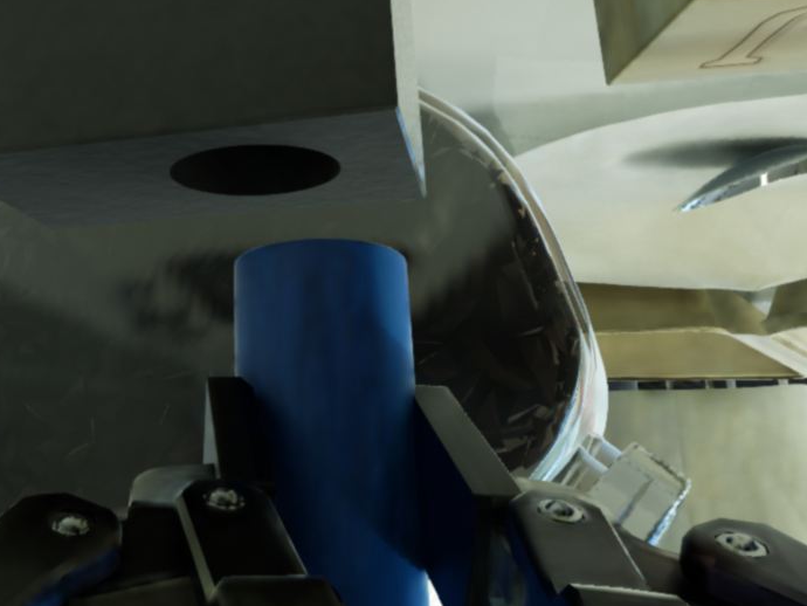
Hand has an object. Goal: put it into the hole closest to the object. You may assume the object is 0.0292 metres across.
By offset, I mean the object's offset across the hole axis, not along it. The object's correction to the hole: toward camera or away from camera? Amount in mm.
Away from camera, 3 mm.
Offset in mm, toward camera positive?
3 mm
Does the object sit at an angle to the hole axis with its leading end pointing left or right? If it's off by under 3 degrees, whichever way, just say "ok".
ok
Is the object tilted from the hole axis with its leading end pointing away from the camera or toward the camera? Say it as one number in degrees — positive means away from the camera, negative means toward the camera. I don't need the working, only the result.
4
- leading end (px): (319, 263)
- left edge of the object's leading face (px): (234, 264)
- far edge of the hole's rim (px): (257, 195)
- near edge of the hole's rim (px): (250, 144)
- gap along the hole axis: 18 mm
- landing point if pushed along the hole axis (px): (314, 164)
